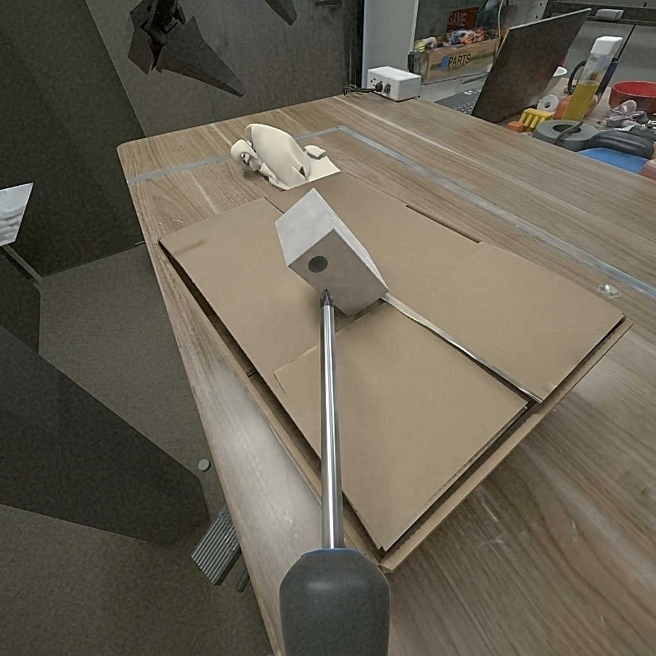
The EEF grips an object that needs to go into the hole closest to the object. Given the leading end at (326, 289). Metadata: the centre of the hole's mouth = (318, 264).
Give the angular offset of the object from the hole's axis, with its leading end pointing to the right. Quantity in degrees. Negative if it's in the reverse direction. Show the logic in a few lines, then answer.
Leading end at (326, 289)
50 mm back along its center line: (328, 379)
If it were straight, that would be at (359, 376)
The difference has a component of 29.8 px to the left
At about 2.68 px/mm, that's 29.8 / 2.68 = 11.1 mm
Its rear end leans asin(11.1 / 50) = 13° that way, so its leading end points to the right
Answer: 13
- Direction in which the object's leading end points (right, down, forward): [-0.02, -0.75, 0.66]
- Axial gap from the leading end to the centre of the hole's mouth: 19.7 mm
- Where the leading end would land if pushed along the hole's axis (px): (316, 264)
